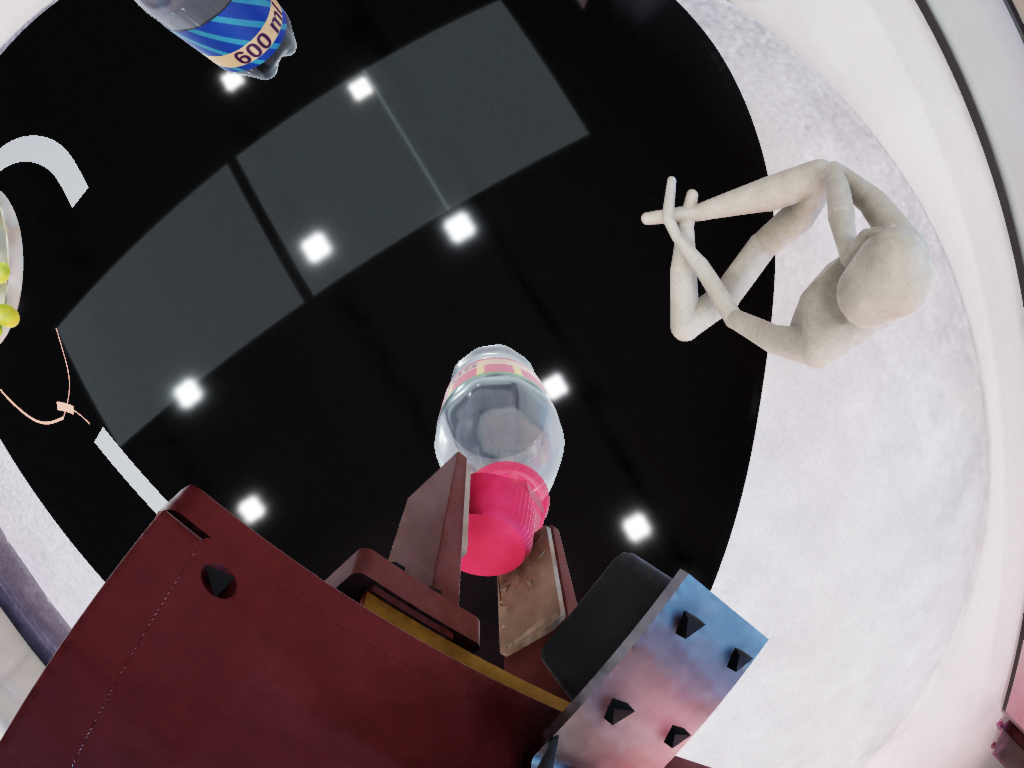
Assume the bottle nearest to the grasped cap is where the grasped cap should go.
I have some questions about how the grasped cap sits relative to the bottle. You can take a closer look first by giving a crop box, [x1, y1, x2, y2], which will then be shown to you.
[380, 340, 600, 560]
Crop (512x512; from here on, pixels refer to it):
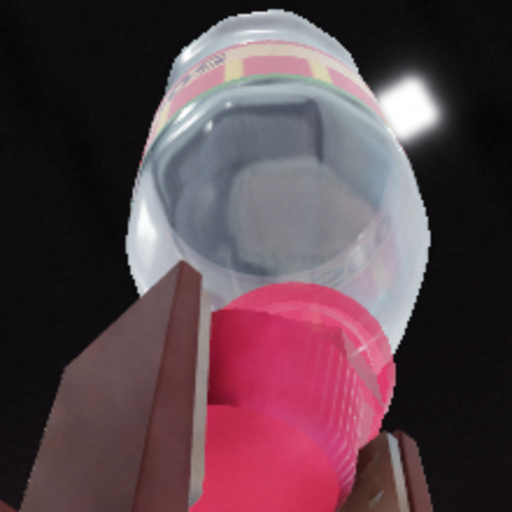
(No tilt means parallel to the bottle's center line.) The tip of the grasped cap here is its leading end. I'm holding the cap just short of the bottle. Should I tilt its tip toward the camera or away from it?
Away from the camera.
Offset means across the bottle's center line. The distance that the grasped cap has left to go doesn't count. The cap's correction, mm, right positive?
6.3 mm
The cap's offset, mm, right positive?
-6.3 mm
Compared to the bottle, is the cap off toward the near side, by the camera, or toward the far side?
Toward the near side, 9.7 mm.
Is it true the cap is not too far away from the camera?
Yes
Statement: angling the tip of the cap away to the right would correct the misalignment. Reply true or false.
false
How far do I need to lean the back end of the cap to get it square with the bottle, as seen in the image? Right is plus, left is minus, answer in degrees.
11°
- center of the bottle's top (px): [298, 427]
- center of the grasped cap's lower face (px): [250, 394]
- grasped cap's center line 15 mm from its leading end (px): [231, 476]
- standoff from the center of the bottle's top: 7.6 mm
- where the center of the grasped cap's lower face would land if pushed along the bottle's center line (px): [249, 370]
